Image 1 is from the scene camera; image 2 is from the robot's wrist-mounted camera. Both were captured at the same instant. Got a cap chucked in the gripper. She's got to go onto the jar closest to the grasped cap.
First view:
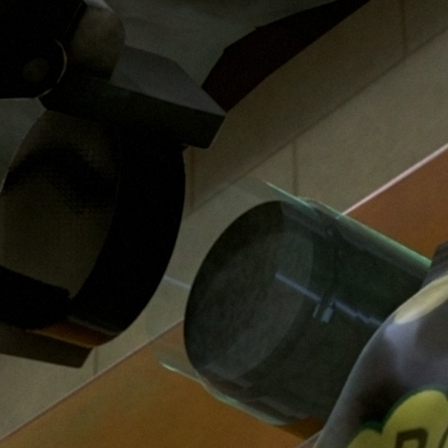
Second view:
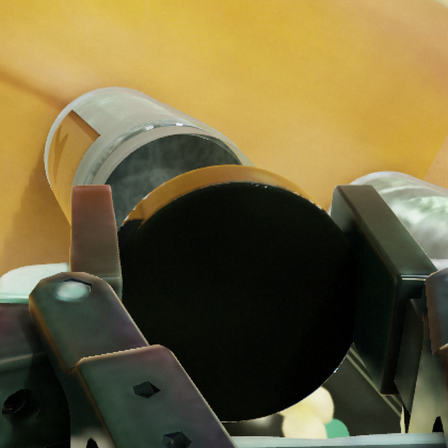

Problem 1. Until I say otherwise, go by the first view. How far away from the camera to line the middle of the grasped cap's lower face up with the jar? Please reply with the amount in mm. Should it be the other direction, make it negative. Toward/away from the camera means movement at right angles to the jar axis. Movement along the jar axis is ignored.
4.5

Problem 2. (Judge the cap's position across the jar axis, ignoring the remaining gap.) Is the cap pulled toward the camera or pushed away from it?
pulled
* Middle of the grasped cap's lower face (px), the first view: [114, 226]
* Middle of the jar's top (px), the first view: [246, 289]
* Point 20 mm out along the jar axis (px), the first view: [165, 249]
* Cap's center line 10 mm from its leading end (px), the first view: [67, 212]
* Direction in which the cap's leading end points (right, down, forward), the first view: [0.83, 0.24, 0.50]
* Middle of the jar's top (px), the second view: [175, 216]
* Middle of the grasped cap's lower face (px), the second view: [224, 281]
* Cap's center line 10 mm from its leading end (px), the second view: [233, 301]
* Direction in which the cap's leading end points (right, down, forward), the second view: [-0.05, -0.28, 0.96]
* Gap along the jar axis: 34.4 mm
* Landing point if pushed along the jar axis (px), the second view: [180, 235]
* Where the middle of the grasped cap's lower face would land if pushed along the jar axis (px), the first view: [257, 297]

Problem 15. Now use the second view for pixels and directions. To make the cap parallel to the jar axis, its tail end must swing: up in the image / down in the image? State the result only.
Up

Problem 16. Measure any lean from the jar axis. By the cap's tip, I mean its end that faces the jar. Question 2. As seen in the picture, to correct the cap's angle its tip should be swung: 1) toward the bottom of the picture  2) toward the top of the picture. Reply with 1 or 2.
1
